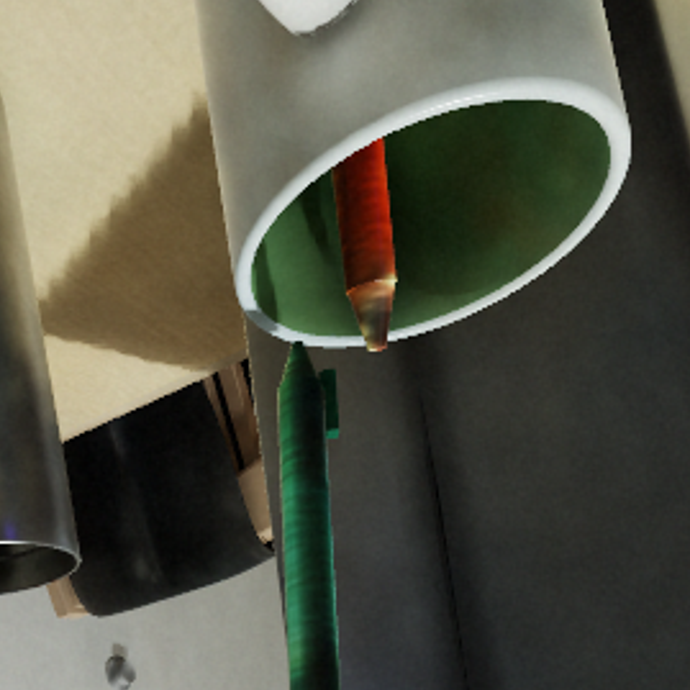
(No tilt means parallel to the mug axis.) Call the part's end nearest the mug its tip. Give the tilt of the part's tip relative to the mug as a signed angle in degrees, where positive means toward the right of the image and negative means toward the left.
+5°
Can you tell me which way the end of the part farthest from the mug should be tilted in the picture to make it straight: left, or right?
Right
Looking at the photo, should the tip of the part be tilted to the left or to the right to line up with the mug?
To the left.
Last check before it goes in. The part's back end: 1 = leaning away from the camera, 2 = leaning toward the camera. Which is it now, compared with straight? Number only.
2
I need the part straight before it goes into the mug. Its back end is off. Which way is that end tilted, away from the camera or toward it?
Toward the camera.
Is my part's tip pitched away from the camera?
Yes.
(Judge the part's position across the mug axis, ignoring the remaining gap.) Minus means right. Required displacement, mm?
-31.5 mm
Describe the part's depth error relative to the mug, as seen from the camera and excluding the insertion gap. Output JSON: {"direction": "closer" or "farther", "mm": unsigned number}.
{"direction": "farther", "mm": 14.9}
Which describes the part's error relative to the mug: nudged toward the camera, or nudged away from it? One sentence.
It's nudged away from the camera.
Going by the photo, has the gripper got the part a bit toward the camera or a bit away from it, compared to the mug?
A bit away from the camera, 14.9 mm.
